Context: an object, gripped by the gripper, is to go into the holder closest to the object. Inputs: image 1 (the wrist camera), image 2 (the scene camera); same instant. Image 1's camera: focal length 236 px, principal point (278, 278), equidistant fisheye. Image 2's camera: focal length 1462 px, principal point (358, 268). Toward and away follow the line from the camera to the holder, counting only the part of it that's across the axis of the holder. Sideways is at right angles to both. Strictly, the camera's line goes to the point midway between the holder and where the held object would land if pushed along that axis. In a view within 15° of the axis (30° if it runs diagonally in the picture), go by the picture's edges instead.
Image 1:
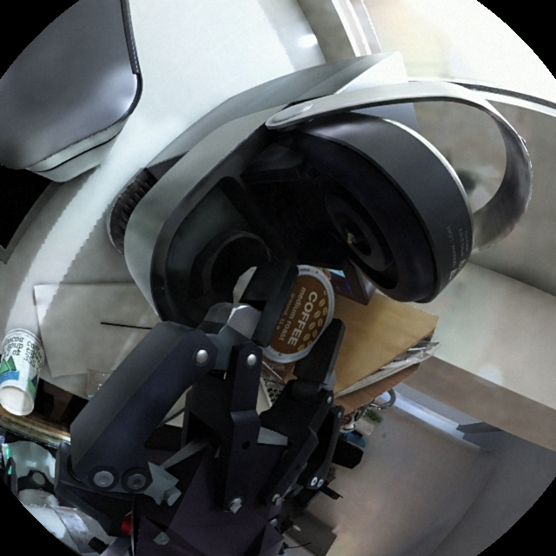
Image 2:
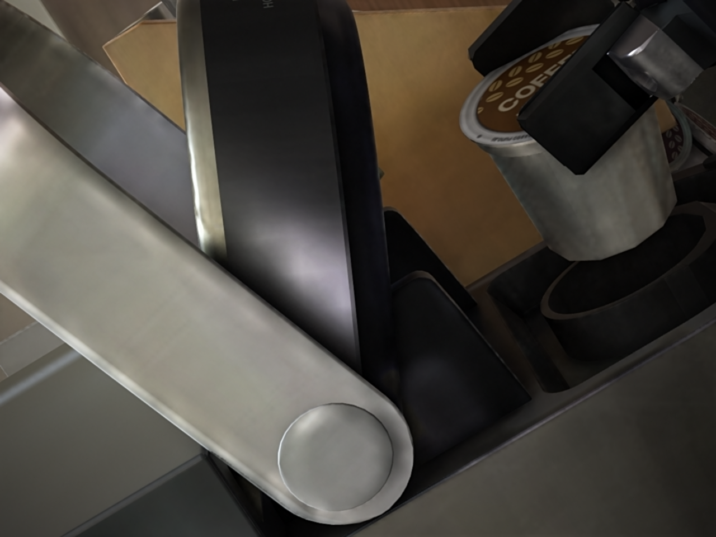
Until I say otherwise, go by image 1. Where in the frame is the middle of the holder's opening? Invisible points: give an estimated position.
(241, 272)
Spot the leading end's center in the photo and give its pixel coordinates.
(258, 293)
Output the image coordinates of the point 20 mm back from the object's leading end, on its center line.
(273, 302)
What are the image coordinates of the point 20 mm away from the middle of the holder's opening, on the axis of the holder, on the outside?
(262, 282)
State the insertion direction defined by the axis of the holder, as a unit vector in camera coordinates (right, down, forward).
[-0.70, -0.31, 0.65]
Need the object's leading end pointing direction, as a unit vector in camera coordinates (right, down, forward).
[-0.53, -0.20, 0.82]
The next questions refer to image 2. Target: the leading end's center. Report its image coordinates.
(612, 218)
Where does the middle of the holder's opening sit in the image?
(626, 263)
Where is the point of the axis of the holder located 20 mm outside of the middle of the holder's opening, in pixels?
(589, 199)
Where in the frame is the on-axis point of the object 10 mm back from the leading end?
(599, 188)
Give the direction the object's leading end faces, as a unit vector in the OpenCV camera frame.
[0.44, 0.76, 0.49]
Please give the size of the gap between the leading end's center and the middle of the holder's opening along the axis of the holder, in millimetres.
7.8
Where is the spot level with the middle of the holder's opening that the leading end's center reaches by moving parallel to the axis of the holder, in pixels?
(625, 242)
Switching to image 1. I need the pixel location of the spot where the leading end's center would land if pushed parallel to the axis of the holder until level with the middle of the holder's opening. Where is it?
(250, 289)
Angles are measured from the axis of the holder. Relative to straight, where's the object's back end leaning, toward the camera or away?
It's leaning toward the camera.
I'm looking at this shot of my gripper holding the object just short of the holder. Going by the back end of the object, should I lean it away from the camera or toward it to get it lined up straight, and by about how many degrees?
Away from the camera, 15°
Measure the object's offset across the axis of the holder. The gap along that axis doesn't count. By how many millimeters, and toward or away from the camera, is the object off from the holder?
14.2 mm away from the camera.
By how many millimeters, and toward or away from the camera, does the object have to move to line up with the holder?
14.2 mm toward the camera.
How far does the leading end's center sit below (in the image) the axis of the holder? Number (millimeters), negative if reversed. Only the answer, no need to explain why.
+7.3
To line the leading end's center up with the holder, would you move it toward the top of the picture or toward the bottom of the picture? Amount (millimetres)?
7.3 mm up
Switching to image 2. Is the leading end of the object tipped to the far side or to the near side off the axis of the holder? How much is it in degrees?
15° to the far side
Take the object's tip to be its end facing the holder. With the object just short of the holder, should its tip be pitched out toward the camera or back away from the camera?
Out toward the camera
